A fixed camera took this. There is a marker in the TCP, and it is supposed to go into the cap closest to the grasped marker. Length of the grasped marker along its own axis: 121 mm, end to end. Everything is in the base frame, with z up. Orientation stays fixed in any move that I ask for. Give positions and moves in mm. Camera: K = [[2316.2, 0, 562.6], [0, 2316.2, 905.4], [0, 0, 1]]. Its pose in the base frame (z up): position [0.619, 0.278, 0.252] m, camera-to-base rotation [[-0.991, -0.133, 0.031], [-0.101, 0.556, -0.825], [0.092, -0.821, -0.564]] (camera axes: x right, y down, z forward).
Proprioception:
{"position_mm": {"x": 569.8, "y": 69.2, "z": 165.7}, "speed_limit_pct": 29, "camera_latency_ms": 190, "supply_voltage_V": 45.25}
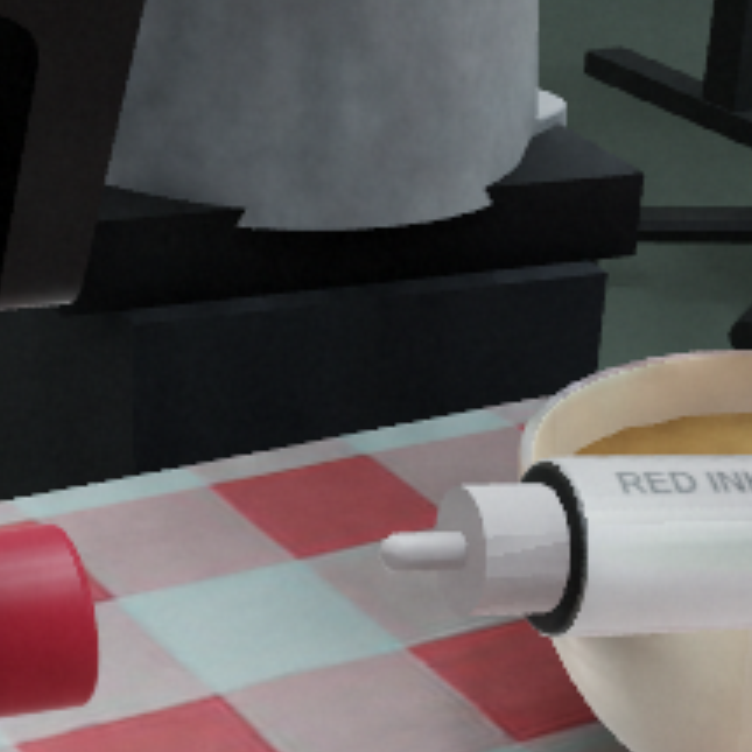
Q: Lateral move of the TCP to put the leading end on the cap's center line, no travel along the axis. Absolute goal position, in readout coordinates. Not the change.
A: {"x": 571.1, "y": 67.2, "z": 162.9}

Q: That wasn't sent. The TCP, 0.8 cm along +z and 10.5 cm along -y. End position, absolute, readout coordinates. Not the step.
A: {"x": 569.8, "y": -35.8, "z": 173.7}
